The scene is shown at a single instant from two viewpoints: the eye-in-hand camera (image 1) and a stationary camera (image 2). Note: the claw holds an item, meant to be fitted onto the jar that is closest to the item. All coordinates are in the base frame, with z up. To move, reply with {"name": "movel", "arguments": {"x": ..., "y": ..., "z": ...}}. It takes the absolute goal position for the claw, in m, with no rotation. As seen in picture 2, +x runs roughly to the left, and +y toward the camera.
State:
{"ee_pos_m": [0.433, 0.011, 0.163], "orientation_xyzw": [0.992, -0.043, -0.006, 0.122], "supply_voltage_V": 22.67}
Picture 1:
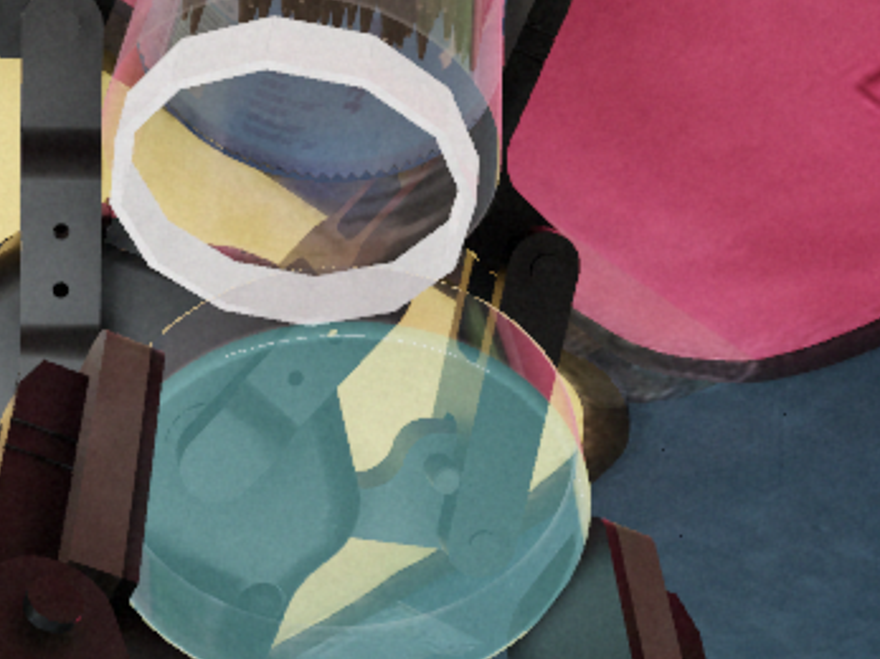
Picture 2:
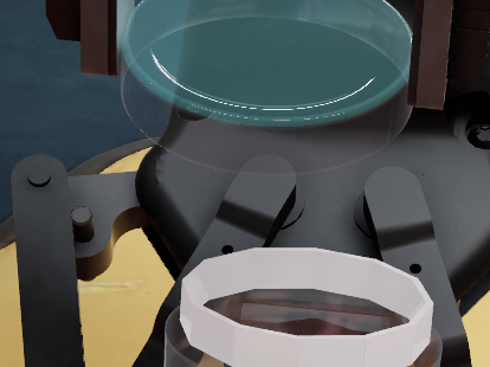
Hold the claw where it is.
{"name": "movel", "arguments": {"x": 0.433, "y": 0.011, "z": 0.163}}
